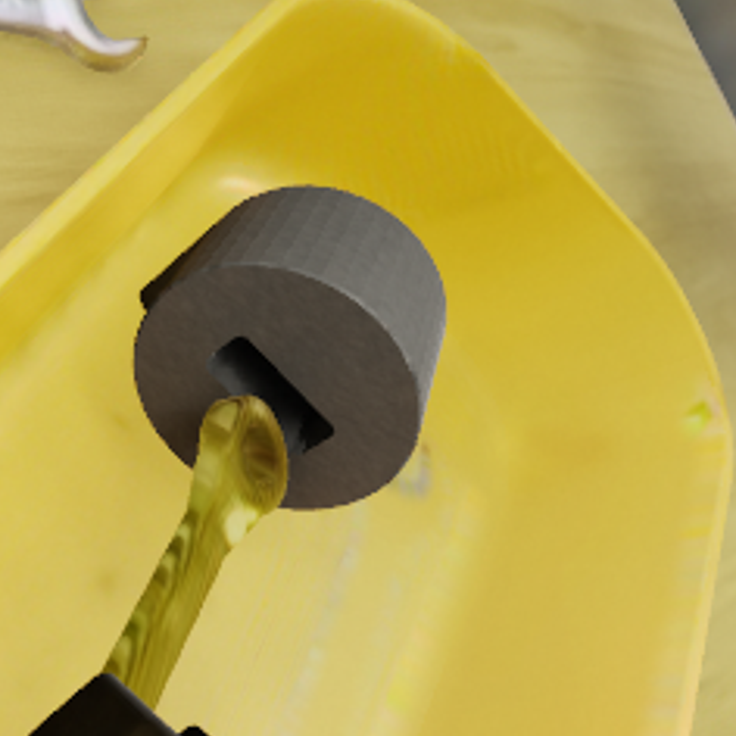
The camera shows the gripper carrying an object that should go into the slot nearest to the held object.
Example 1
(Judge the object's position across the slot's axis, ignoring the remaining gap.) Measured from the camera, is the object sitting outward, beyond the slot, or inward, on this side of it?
Outward
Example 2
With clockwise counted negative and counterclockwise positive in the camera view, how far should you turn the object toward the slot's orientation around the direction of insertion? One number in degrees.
+20°
